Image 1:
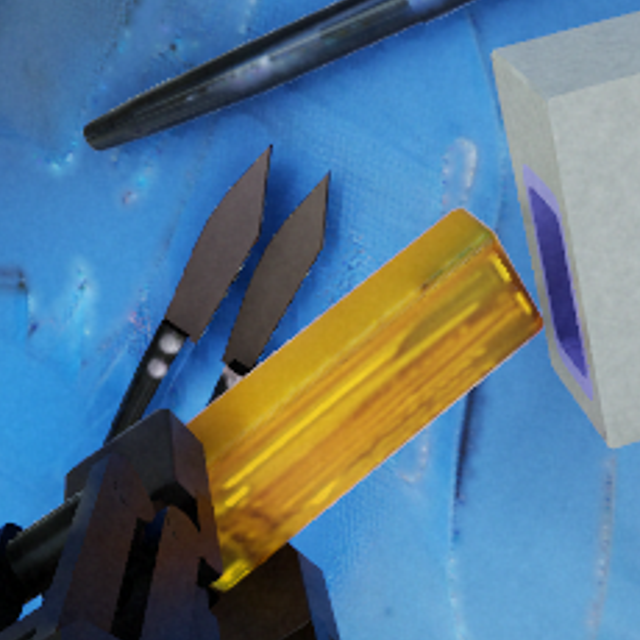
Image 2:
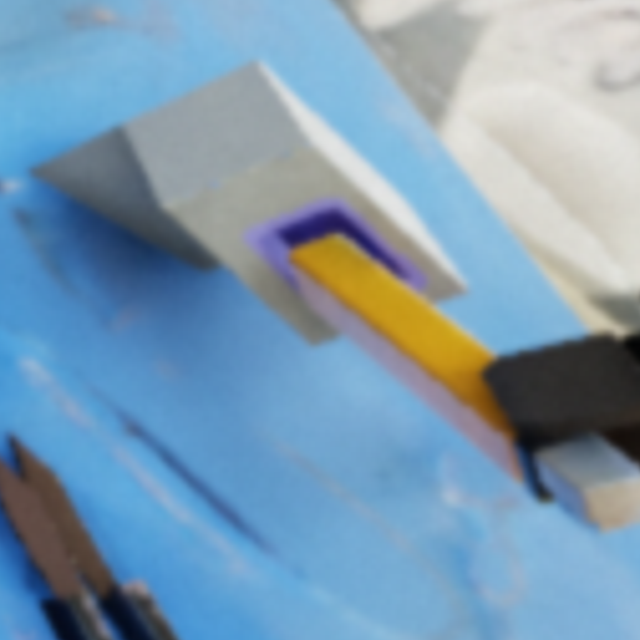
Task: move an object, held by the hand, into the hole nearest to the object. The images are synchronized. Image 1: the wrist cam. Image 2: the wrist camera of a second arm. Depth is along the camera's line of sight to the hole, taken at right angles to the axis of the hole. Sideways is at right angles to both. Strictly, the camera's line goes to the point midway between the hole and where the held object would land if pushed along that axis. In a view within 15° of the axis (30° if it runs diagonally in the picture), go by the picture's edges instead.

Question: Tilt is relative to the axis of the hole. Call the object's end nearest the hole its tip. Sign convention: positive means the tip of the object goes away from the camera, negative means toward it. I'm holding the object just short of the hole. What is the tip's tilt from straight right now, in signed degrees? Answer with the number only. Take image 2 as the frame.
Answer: -18

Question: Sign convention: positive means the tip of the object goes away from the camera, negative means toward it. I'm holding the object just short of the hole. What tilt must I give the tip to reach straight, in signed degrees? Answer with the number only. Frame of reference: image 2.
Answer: 18

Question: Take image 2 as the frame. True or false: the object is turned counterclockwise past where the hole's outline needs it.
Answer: False

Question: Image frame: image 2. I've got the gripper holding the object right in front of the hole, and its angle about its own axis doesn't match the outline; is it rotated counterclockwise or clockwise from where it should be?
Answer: It's rotated 13° clockwise from where it should be.

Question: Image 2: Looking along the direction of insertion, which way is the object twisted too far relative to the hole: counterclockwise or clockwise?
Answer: clockwise

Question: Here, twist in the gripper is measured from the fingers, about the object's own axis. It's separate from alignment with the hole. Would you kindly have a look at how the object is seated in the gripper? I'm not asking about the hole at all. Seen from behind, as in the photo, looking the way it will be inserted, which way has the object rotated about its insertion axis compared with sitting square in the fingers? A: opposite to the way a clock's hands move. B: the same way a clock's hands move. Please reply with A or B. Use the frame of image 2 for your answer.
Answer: B

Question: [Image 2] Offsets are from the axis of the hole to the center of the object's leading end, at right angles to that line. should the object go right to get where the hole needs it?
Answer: yes

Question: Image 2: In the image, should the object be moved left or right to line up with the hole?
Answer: Right

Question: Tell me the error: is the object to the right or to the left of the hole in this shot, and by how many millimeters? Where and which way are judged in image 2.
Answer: To the left, 2.8 millimeters

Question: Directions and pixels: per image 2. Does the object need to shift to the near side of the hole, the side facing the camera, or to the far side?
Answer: far

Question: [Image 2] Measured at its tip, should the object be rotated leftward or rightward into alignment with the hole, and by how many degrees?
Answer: Rightward, 14°
